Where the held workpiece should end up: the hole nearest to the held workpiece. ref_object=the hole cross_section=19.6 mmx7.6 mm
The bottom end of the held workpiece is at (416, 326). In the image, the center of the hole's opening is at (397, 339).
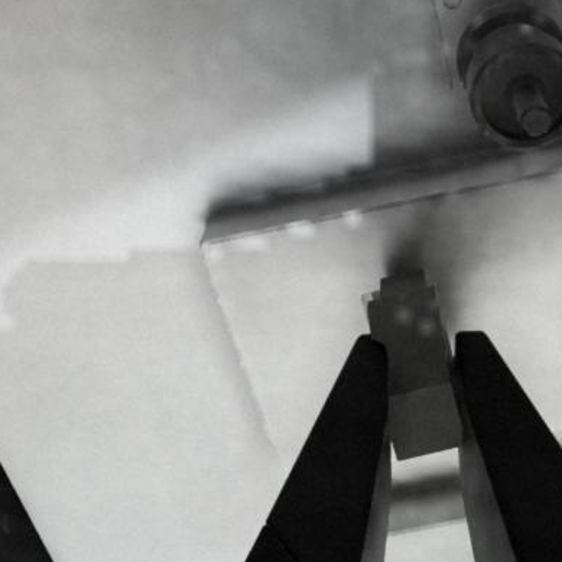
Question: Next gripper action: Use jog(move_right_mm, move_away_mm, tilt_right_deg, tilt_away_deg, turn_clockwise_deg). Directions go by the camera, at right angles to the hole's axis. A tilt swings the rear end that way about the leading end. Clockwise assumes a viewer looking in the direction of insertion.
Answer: jog(-3.0, 4.6, 0, 8, 1)
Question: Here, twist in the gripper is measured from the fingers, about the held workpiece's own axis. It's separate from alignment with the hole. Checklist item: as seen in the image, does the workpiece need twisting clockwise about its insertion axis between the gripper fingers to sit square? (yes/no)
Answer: Yes
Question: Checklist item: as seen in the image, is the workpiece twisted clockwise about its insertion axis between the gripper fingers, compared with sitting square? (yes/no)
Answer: No
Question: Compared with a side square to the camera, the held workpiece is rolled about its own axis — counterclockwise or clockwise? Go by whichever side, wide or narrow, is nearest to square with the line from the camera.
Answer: counterclockwise
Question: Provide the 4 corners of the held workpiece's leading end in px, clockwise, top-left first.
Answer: (380, 278), (423, 268), (450, 371), (408, 381)
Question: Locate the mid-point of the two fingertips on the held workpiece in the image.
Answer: (414, 357)
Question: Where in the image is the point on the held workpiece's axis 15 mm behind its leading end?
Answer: (420, 378)
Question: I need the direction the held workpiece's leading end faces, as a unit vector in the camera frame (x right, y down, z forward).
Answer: [-0.05, -0.30, 0.95]
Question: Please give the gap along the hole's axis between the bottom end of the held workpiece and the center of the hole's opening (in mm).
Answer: 2.9
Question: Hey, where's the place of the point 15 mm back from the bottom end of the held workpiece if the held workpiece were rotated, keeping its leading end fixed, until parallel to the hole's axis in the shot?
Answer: (419, 390)
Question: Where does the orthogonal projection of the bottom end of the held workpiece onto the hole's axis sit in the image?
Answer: (398, 351)
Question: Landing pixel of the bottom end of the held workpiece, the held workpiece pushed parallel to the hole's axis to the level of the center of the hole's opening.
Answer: (415, 315)
